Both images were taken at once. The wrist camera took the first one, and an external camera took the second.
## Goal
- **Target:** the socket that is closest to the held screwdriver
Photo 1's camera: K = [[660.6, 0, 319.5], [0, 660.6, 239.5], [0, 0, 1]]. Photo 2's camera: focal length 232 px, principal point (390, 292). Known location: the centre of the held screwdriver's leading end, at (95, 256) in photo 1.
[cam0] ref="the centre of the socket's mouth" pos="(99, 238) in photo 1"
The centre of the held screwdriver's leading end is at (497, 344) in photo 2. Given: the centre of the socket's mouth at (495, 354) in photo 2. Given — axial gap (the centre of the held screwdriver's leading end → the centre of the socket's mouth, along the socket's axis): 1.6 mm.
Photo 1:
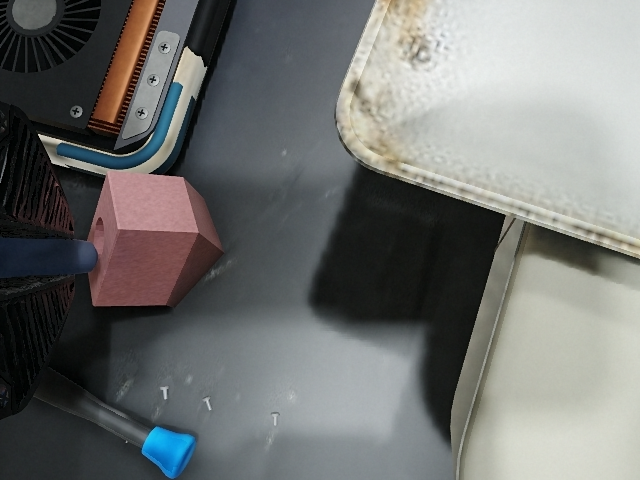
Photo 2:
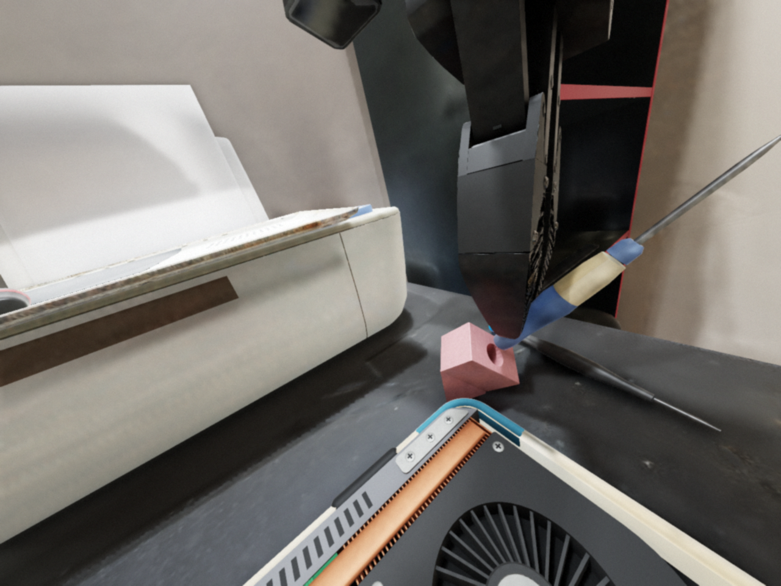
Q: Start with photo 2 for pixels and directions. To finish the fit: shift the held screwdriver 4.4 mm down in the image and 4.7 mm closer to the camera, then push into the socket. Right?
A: No. Tilt the held screwdriver's rear end 12 degrees down in the image and 3 degrees farther from the camera, pivoting on its leading end. Then make that move, and slide it straight in.
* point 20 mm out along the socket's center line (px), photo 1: (28, 235)
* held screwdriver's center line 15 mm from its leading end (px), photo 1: (45, 256)
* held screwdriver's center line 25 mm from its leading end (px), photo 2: (532, 319)
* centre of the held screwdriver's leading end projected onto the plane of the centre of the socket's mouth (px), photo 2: (495, 345)
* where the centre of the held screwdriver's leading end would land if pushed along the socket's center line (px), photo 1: (100, 257)

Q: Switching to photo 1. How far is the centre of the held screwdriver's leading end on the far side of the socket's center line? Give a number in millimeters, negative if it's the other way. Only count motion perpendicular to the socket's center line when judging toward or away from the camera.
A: -2.9

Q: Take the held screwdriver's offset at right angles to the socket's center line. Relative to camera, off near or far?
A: Near
